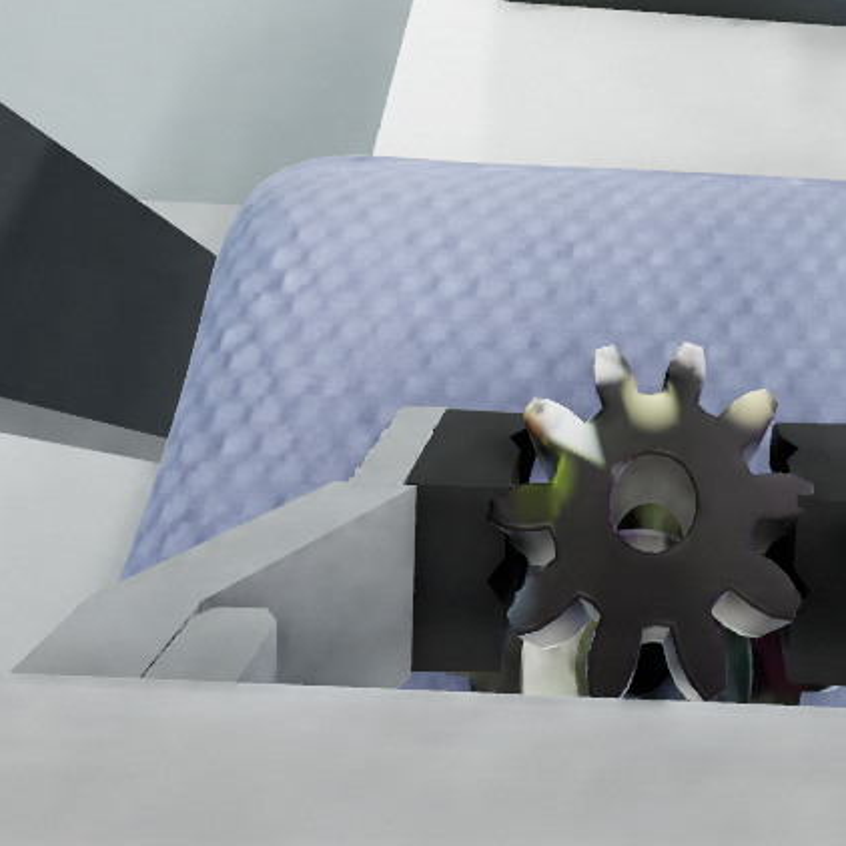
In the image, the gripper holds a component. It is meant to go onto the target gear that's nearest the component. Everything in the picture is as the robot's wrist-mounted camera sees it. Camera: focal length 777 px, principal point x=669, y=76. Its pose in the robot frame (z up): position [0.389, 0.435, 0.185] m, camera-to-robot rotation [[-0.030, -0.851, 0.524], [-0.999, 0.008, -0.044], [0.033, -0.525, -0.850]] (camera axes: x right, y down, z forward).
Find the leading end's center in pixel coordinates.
x=648, y=542
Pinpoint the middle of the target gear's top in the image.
x=636, y=664
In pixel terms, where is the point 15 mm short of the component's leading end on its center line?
x=650, y=519
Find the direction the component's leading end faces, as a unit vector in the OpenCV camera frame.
[-0.03, 0.62, 0.78]
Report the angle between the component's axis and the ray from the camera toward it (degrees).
8
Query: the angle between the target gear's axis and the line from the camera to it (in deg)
5
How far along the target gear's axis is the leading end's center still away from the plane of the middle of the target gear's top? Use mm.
Can't tell exactly when looking along the axis: about 0 to 13 mm. A side view would settle it.
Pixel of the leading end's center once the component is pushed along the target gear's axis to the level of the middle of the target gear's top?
x=648, y=543
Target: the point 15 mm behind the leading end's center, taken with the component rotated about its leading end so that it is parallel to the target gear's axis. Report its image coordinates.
x=650, y=540
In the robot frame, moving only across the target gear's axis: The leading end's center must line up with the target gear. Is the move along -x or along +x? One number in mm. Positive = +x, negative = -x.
-12.1
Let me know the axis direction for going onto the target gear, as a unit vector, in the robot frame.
[0.00, 0.00, -1.00]
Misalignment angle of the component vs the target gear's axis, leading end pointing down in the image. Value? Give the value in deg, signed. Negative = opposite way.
7
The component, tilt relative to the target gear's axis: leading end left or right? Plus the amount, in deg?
0°
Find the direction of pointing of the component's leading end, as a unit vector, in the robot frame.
[-0.12, 0.00, -0.99]
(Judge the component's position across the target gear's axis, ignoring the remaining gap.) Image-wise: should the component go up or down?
Down
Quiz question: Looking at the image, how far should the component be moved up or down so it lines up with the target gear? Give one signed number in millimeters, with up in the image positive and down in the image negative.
-12.2 mm
